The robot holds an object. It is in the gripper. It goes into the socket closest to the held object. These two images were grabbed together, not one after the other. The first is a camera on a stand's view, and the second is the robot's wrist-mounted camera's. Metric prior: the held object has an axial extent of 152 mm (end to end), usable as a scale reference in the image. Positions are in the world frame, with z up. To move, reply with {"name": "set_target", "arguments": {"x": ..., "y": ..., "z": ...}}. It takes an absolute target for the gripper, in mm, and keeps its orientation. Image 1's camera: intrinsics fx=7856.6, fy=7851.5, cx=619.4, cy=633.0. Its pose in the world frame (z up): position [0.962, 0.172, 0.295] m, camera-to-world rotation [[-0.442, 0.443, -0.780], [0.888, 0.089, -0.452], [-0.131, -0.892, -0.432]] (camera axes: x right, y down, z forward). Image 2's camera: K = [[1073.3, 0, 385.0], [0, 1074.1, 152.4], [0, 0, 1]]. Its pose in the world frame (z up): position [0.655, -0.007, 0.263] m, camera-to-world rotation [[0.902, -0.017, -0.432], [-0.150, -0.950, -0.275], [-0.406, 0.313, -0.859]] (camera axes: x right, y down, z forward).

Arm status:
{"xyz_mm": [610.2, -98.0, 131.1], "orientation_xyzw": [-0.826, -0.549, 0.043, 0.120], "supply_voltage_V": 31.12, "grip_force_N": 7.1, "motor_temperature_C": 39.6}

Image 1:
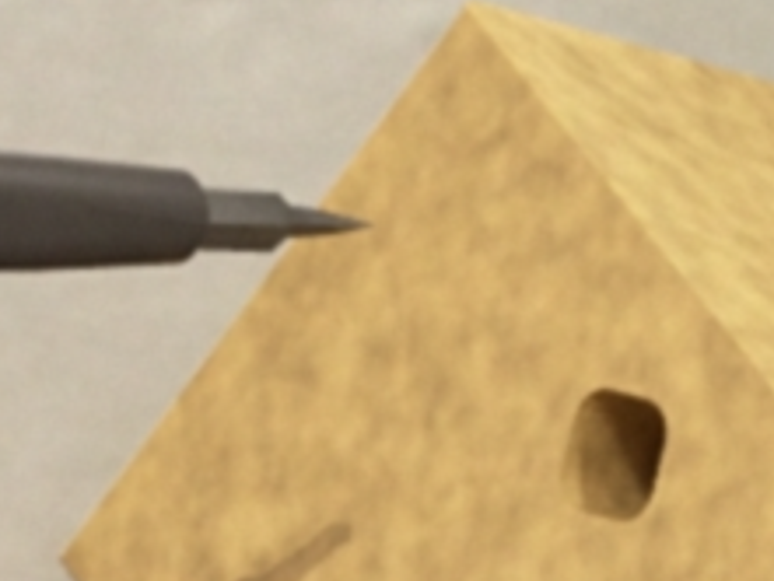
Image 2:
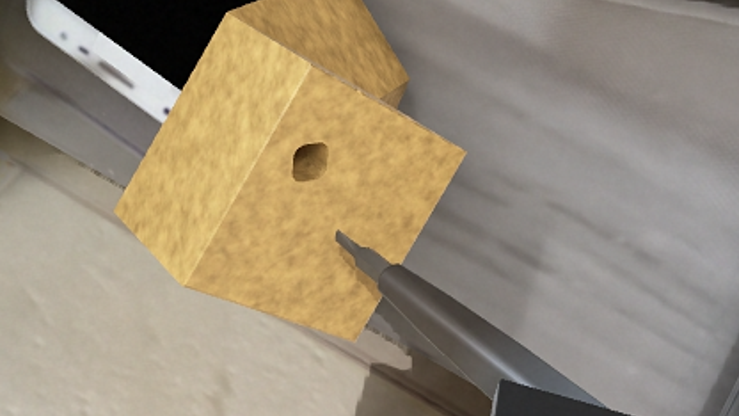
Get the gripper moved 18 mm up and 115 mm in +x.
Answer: {"name": "set_target", "arguments": {"x": 725.2, "y": -98.0, "z": 149.1}}
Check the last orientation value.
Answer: [-0.826, -0.549, 0.043, 0.120]
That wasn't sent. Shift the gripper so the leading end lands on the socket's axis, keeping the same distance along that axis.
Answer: {"name": "set_target", "arguments": {"x": 616.1, "y": -98.6, "z": 121.5}}
